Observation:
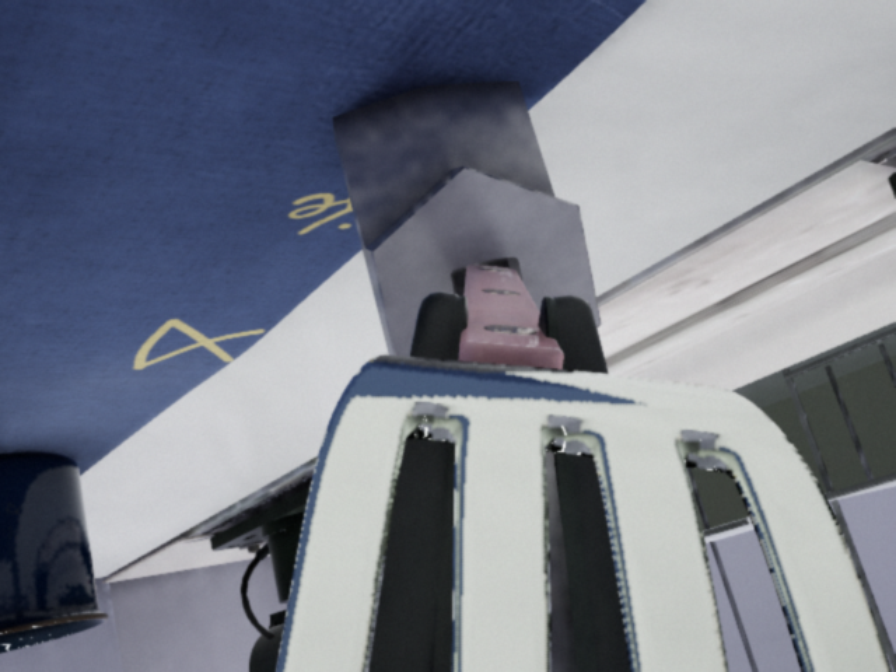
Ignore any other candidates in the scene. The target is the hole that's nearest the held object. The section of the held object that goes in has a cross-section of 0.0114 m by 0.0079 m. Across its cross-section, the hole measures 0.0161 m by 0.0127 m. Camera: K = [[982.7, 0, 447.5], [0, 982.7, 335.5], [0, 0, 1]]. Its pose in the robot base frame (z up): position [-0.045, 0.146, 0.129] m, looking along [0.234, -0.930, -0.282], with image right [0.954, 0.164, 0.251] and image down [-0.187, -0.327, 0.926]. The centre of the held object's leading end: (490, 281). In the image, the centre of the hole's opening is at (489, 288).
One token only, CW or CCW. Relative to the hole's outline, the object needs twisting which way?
CCW
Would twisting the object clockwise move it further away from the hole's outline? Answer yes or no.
Yes
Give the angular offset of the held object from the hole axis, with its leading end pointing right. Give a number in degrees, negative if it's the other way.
10
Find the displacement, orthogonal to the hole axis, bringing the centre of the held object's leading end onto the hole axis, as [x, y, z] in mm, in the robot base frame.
[-0.4, -0.7, 1.4]
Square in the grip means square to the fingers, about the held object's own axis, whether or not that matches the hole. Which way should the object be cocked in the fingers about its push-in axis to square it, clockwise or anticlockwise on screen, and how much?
anticlockwise, 5°
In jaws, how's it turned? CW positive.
+5°
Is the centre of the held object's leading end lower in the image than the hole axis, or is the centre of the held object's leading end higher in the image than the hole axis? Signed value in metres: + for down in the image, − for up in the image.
-0.002
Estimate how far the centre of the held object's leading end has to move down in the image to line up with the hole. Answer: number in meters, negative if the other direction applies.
0.002
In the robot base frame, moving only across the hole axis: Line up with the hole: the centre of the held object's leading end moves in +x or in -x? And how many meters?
0.000 m
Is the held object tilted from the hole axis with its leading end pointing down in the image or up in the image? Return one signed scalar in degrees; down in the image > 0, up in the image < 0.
-1
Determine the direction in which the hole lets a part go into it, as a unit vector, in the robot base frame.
[0.11, -0.90, -0.42]
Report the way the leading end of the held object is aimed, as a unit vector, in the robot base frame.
[0.28, -0.87, -0.41]
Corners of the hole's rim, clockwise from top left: (449, 269), (517, 254), (528, 307), (460, 323)
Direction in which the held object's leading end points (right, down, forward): [0.02, -0.14, 0.99]
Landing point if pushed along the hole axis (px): (489, 281)
